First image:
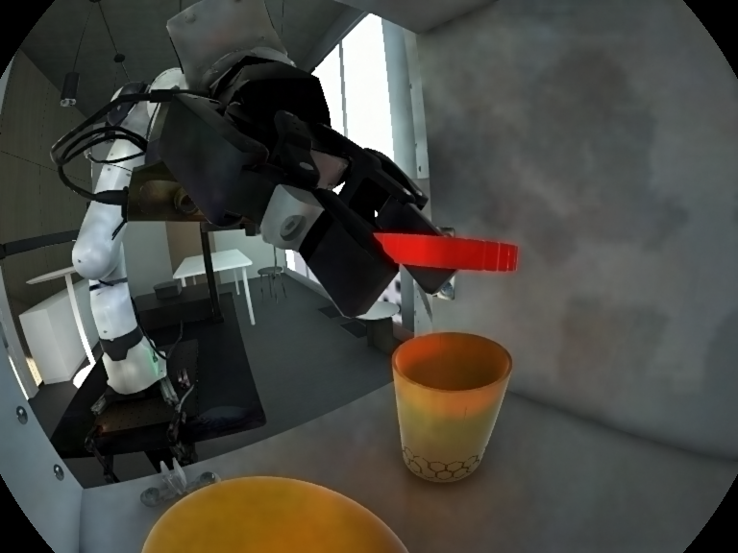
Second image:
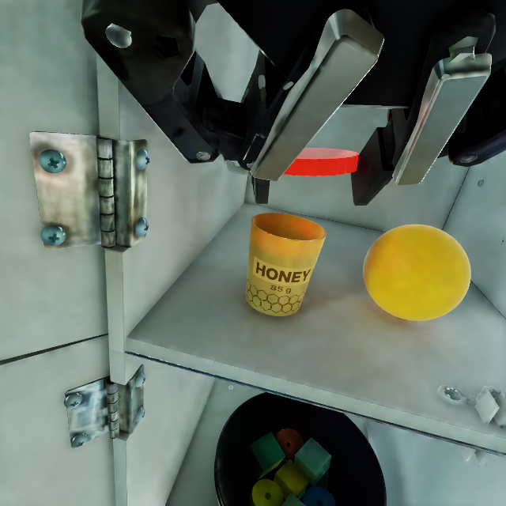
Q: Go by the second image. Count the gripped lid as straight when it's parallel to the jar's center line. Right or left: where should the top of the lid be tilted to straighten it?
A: right

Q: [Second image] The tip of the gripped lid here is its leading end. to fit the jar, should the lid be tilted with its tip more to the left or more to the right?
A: left

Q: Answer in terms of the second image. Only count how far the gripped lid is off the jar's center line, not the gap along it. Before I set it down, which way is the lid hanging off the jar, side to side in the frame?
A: Right

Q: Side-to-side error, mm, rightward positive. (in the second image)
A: 4.0 mm

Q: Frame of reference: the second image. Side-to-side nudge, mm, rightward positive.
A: -4.0 mm

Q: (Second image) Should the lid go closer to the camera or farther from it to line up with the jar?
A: Farther

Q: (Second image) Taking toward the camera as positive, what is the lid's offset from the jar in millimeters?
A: 3.7 mm
